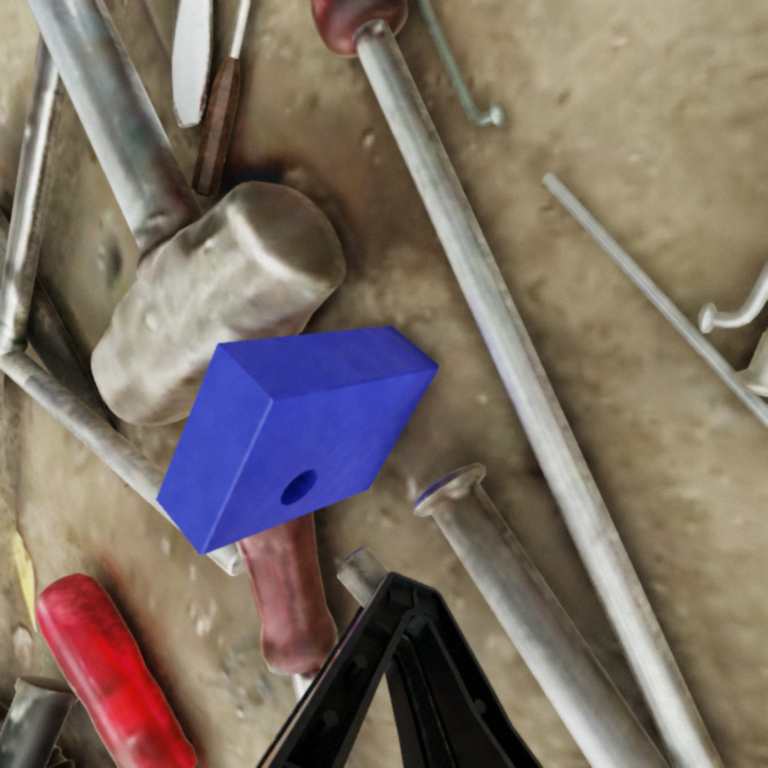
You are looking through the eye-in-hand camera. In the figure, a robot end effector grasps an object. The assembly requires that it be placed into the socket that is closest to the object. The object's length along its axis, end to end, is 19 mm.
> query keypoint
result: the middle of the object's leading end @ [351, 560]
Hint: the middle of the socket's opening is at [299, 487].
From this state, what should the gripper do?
Tilt the object's rear end 2.4° to the near side, pivoting on its leading end. Shift the object 3 mm right and 2 mm to the near side. Then slide it straight in.
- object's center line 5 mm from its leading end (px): [365, 576]
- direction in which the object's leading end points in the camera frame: [-0.66, -0.64, 0.39]
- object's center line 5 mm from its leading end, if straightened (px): [365, 575]
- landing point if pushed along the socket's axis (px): [294, 498]
